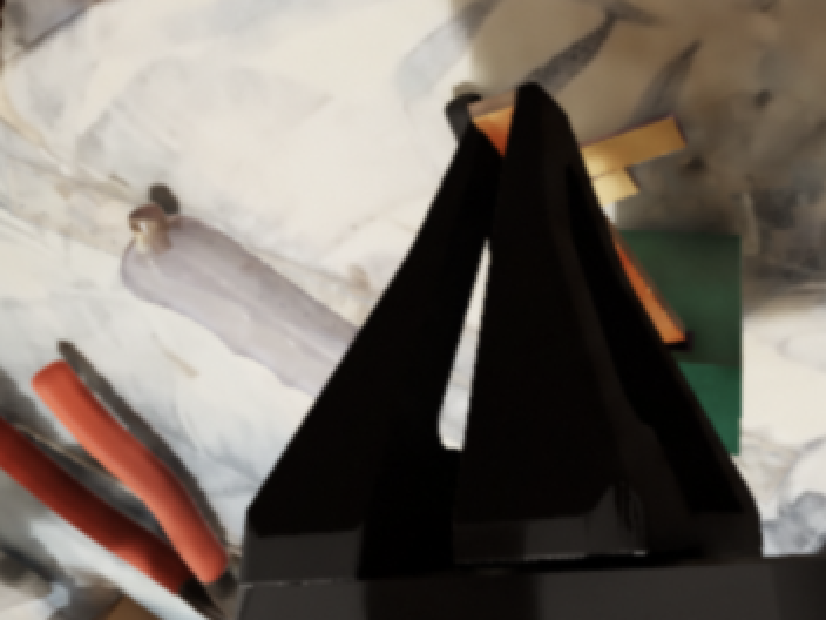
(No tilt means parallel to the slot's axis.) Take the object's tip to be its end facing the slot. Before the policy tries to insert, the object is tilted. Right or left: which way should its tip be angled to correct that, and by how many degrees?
Left, 18.0 degrees
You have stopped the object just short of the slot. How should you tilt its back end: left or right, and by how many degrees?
Right, 18.0°
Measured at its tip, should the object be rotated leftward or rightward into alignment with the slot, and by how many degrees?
Leftward, 18.0°
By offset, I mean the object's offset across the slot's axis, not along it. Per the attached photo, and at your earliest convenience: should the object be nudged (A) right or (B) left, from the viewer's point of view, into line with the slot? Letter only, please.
B
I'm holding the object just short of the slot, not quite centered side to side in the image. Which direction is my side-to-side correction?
Leftward.
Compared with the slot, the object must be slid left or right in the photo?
Left
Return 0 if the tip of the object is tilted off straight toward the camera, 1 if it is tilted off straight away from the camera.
1
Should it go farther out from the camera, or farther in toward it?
Farther out from the camera, 2.1 mm.
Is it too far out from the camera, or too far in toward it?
Too far in toward the camera, 2.1 mm.
